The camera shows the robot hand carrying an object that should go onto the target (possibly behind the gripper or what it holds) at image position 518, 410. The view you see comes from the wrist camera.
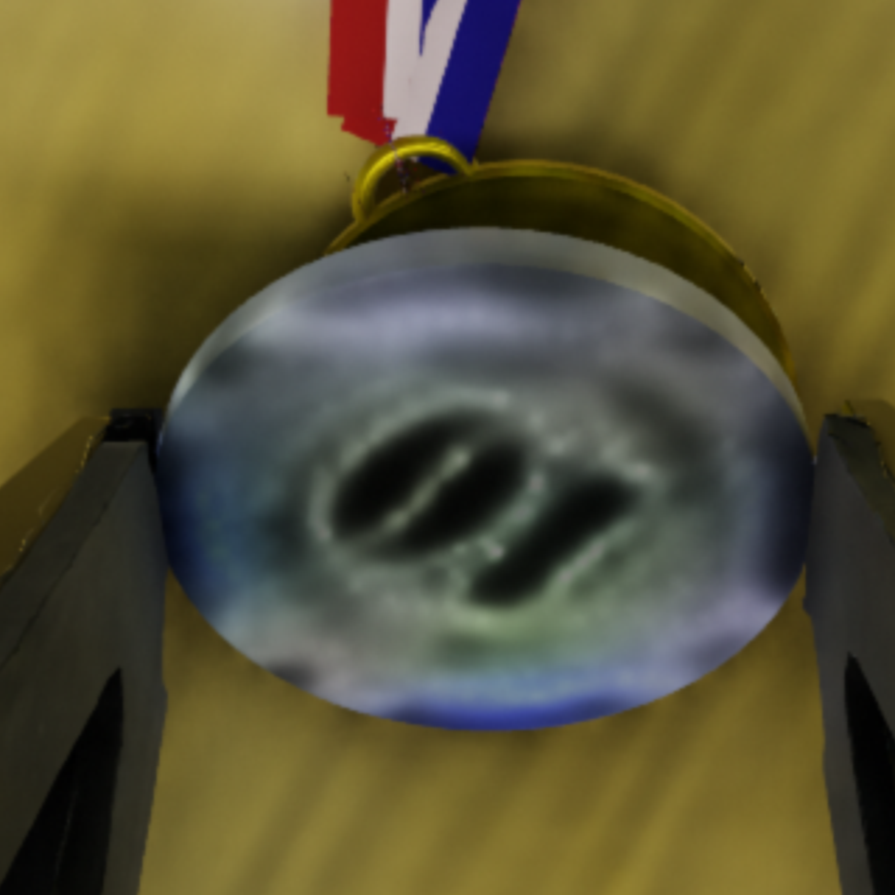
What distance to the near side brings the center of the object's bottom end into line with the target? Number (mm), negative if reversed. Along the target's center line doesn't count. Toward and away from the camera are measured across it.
0
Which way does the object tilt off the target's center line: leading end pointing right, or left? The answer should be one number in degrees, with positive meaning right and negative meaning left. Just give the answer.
-1
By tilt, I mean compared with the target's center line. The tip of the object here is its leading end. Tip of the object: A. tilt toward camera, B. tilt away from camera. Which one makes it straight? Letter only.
B
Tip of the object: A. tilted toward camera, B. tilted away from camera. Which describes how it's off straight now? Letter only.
A
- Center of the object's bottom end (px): (484, 478)
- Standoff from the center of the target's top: 9 mm
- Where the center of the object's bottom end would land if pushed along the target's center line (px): (487, 413)
